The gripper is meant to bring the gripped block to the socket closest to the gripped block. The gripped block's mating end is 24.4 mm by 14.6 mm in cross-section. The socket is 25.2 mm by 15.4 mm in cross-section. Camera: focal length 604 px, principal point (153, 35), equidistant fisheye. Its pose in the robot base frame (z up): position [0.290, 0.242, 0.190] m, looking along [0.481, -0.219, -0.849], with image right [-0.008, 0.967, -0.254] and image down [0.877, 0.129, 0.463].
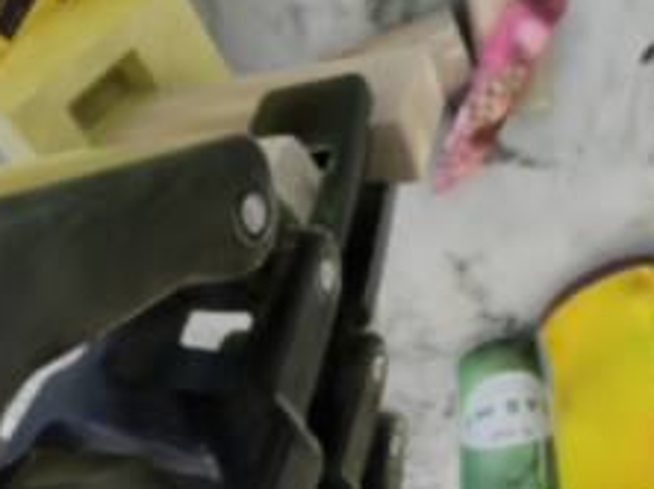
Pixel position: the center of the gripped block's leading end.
(138, 140)
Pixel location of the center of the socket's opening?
(114, 99)
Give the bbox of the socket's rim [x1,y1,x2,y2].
[63, 46, 161, 152]
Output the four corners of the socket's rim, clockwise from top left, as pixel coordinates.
(63, 106), (133, 46), (161, 92), (96, 152)
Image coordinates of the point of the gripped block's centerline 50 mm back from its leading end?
(308, 123)
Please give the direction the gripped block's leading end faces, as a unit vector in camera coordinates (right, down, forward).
[-0.71, 0.18, 0.68]
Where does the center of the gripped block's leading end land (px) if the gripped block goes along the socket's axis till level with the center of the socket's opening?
(128, 137)
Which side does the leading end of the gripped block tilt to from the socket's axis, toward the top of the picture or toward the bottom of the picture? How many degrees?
Down, 12°
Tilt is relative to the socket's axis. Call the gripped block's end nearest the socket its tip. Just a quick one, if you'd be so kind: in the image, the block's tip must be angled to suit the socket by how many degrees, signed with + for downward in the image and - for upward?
-12°
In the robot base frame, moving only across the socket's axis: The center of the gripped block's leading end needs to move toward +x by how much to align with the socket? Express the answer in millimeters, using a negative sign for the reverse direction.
-10.2
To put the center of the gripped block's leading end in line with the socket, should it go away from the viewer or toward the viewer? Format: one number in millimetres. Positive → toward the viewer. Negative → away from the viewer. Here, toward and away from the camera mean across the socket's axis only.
6.3
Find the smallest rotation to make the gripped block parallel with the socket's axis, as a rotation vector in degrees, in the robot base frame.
[13, 8, -1]
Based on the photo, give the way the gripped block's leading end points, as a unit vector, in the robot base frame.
[0.49, -0.81, -0.32]
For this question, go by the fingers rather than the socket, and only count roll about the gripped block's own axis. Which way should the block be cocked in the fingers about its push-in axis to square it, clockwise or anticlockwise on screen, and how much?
anticlockwise, 4°
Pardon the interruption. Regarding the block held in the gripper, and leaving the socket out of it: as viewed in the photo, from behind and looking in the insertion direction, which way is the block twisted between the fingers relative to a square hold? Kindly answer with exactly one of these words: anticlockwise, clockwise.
clockwise
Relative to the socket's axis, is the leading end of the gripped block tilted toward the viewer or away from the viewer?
Toward
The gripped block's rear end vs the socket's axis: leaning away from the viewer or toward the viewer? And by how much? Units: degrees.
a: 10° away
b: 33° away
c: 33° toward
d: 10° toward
a
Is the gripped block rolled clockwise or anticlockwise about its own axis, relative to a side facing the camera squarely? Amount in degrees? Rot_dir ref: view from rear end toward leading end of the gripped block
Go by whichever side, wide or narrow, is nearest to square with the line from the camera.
Anticlockwise, 35°
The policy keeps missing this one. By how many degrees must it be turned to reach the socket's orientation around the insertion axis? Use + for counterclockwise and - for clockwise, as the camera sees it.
3°
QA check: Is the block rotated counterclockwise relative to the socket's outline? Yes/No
No
